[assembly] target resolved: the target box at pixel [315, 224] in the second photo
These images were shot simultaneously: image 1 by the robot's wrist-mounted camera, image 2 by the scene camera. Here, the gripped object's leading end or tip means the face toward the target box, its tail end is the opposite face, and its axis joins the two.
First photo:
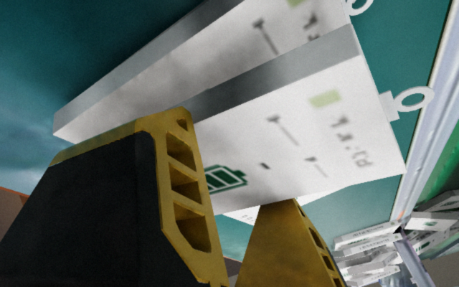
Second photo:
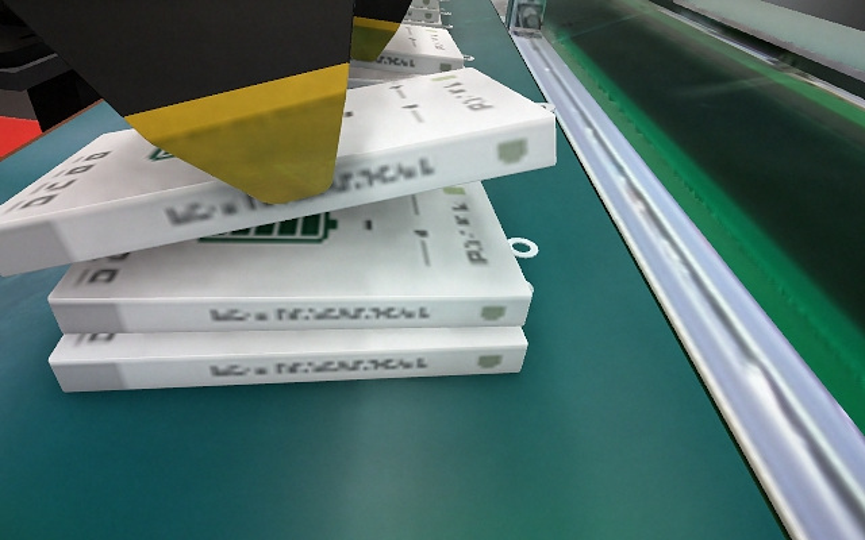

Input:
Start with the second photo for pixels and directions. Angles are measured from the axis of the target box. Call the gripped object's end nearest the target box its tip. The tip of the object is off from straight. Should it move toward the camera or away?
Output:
away
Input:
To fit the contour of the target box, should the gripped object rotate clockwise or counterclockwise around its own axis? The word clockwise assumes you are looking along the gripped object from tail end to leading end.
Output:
clockwise
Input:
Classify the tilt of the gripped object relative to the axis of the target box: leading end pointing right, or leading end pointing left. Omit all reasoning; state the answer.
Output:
right
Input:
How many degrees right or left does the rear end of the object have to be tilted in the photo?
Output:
12° right.
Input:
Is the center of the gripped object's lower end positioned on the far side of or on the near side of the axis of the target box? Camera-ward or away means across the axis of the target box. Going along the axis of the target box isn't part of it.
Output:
near side
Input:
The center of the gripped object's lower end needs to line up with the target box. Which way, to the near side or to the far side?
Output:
far side
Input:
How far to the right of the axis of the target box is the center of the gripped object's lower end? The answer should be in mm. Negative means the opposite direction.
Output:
-4.0
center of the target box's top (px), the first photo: (217, 104)
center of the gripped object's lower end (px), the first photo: (228, 151)
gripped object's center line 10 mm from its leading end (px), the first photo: (228, 170)
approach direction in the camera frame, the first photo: [-0.24, -0.82, 0.53]
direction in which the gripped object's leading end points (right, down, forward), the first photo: [0.01, -0.85, 0.53]
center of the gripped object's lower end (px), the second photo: (299, 168)
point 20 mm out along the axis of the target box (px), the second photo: (312, 169)
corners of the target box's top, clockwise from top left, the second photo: (142, 167), (480, 178), (534, 295), (42, 299)
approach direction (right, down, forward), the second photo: [-0.10, 0.81, 0.58]
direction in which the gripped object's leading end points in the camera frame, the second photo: [0.14, 0.85, 0.51]
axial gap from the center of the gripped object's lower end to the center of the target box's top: 23.2 mm
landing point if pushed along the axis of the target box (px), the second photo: (303, 232)
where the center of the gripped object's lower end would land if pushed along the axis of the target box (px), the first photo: (217, 113)
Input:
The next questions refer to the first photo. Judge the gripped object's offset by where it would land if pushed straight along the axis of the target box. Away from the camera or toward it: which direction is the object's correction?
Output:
Toward the camera.
